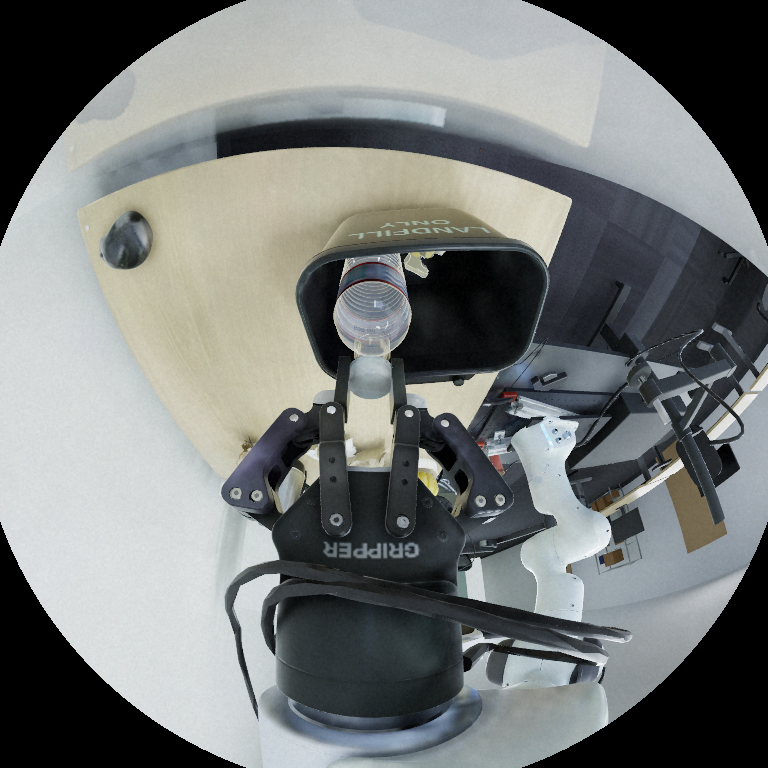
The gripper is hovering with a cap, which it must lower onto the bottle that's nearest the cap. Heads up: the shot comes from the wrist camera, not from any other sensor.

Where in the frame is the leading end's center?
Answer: x=370, y=371
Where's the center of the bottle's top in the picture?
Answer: x=372, y=356
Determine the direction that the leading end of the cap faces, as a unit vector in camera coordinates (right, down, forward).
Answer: [-0.02, -0.75, 0.66]
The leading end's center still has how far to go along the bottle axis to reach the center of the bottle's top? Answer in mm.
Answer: 19.3 mm
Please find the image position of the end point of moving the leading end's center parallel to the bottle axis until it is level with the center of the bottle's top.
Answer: x=370, y=351
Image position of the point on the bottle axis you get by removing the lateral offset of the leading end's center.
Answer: x=372, y=376
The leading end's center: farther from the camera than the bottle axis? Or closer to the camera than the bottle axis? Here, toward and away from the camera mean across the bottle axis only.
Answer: Closer
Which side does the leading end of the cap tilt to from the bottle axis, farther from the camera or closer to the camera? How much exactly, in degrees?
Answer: 1° closer
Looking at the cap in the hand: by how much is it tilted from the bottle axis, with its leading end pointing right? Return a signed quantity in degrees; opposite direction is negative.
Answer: 0
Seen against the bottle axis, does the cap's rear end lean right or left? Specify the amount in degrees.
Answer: 0°
